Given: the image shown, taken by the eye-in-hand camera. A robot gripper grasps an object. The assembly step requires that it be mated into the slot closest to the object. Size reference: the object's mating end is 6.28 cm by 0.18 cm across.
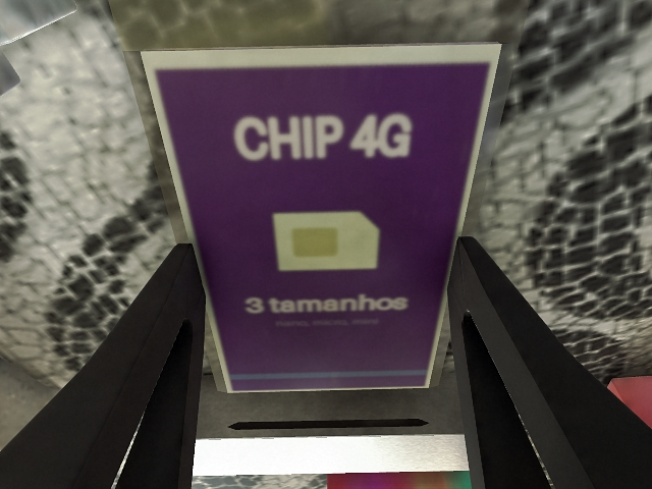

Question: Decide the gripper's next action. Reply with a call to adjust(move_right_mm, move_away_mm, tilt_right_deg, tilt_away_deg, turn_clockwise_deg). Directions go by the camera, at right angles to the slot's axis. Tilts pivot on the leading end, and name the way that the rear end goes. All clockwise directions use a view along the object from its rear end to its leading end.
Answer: adjust(-0.3, 0.3, 0, -1, 0)
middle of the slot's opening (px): [328, 424]
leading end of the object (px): [328, 387]
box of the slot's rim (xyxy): [226, 418, 429, 429]
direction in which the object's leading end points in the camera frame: [0.01, 0.79, 0.61]
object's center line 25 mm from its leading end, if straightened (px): [326, 329]
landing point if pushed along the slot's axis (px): [329, 425]
